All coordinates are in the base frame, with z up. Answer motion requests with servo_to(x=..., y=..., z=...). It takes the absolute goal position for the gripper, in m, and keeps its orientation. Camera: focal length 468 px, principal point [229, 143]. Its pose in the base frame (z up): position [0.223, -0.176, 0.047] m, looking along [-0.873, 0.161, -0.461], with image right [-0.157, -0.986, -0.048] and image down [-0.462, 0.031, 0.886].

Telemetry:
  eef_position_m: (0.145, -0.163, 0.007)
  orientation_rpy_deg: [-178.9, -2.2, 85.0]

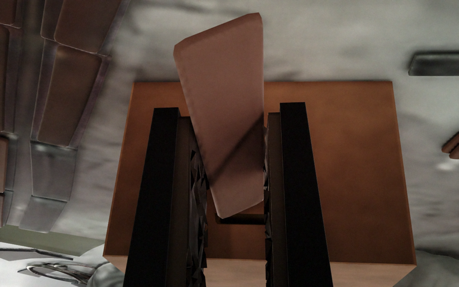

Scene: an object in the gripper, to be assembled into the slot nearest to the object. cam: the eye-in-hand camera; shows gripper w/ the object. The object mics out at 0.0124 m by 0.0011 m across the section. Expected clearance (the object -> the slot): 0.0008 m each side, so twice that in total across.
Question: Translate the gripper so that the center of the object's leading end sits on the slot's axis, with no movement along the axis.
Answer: servo_to(x=0.145, y=-0.163, z=0.007)
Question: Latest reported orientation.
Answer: [-178.9, -2.2, 85.0]
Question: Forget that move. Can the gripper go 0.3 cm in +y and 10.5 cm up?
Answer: servo_to(x=0.145, y=-0.160, z=0.112)
